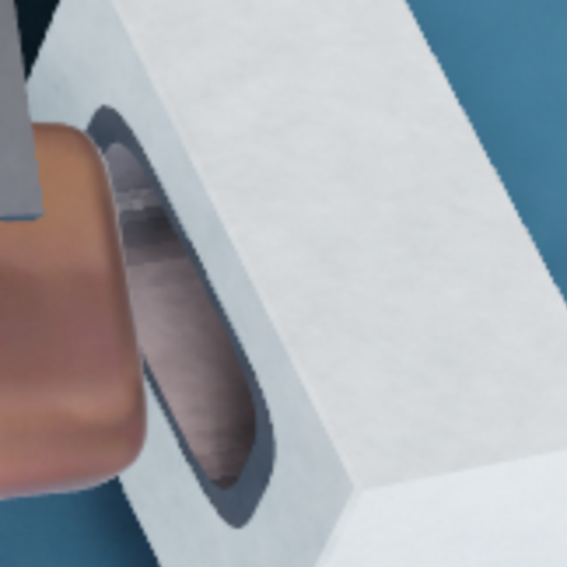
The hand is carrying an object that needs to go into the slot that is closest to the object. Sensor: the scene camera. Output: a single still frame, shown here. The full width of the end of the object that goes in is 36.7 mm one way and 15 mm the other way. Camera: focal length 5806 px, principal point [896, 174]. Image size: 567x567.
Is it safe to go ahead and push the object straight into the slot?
Not yet. Swing the object's rear end 7° down in the image and 6° farther from the camera, pivoting on its leading end. Roll it 23° counterclockwise, as seen from its rear end. Move the object 2 mm down in the image and 11 mm farther from the camera. Then slide it straight in.
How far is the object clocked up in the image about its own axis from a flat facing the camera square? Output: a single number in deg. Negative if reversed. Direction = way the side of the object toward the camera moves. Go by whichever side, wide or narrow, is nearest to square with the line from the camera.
14
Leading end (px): [110, 305]
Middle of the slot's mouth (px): [170, 315]
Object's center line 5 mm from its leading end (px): [65, 306]
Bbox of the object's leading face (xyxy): [62, 139, 159, 471]
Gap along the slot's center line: 12 mm
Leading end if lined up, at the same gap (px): [66, 333]
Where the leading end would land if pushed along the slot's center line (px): [215, 286]
